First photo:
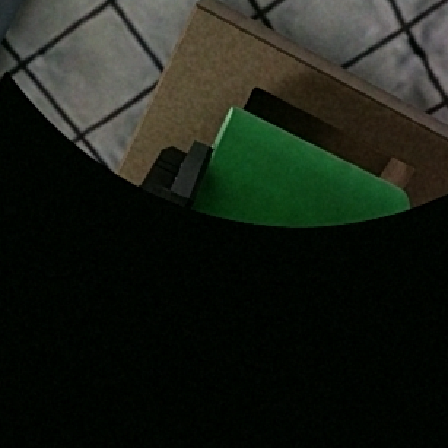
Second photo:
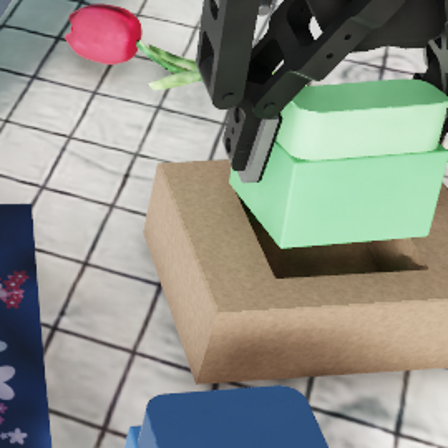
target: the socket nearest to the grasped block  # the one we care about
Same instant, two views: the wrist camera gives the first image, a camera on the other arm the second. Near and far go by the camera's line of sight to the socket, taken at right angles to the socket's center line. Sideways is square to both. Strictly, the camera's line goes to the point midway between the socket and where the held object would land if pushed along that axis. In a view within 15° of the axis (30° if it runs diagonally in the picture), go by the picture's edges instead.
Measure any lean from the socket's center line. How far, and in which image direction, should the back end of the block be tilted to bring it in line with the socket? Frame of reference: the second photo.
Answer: 8° to the right
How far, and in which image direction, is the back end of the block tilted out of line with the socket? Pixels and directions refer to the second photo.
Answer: 8° to the left
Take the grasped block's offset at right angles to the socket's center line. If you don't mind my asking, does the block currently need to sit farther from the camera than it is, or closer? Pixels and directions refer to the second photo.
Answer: farther
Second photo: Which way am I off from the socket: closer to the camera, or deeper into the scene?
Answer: Closer to the camera.
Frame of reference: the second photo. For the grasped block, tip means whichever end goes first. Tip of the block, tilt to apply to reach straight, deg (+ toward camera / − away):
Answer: -11°
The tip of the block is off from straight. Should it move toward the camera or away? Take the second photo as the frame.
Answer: away
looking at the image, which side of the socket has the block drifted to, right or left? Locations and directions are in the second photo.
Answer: left
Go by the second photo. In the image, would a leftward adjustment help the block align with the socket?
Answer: No
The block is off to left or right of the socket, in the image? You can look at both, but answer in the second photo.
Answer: Left
